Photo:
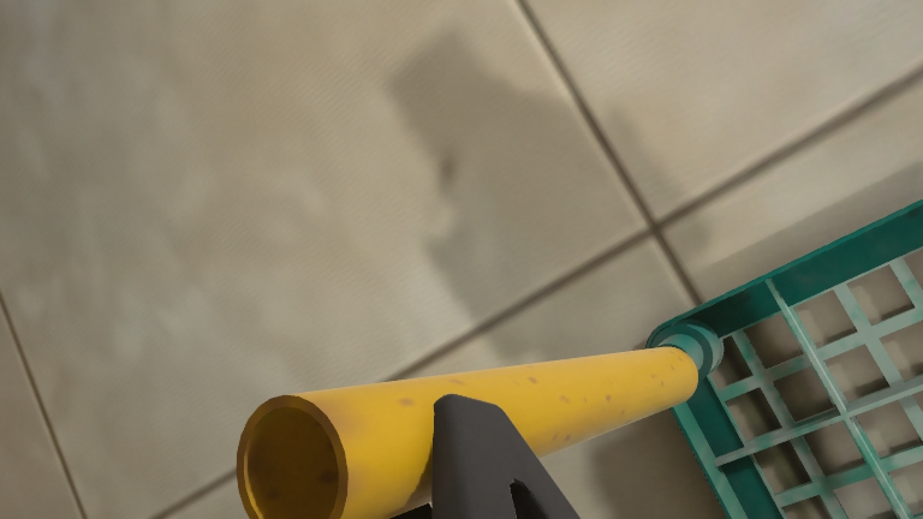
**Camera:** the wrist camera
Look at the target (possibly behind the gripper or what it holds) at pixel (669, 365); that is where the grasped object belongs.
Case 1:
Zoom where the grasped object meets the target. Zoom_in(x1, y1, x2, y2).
zoom_in(600, 300, 730, 430)
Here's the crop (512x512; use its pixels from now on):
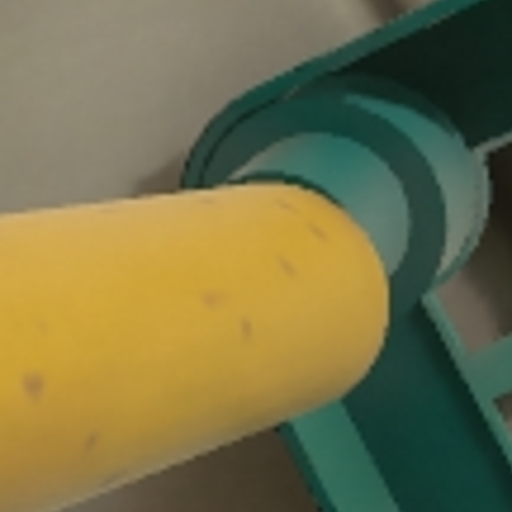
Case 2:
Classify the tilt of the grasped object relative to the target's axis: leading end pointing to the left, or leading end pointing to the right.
right
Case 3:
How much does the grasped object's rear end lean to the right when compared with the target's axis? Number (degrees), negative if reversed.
-4
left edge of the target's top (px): [185, 250]
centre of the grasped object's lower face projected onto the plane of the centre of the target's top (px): [293, 277]
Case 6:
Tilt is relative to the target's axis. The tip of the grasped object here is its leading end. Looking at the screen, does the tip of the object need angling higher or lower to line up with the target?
Higher
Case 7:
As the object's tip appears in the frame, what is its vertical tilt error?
Tip tilted down
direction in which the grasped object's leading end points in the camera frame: [0.52, 0.07, 0.85]
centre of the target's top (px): [274, 258]
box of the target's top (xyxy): [187, 171, 364, 344]
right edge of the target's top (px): [366, 266]
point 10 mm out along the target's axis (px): [251, 279]
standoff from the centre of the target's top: 9.4 mm
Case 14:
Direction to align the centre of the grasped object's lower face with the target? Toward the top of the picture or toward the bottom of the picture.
up
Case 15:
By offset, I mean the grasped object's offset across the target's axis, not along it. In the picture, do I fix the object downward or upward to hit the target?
Fix it upward in the picture.
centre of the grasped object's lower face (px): [272, 297]
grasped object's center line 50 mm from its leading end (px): [79, 346]
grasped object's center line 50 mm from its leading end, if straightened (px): [128, 431]
